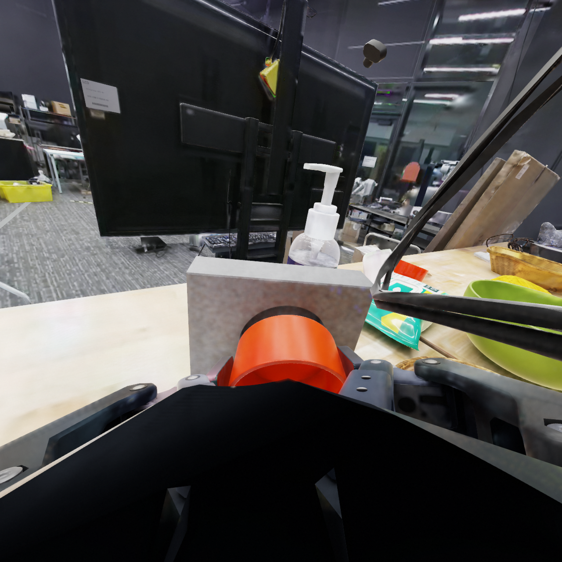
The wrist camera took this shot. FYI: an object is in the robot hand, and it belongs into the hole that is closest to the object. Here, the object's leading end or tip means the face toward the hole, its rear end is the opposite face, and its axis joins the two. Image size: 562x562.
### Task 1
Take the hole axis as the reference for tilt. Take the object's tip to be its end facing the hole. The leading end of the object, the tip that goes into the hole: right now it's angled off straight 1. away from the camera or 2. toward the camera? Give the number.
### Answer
2

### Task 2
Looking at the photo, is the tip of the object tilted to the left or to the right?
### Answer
To the right.

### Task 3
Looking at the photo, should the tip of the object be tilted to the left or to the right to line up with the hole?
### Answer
To the left.

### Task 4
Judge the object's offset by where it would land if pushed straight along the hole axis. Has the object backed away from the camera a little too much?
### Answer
No
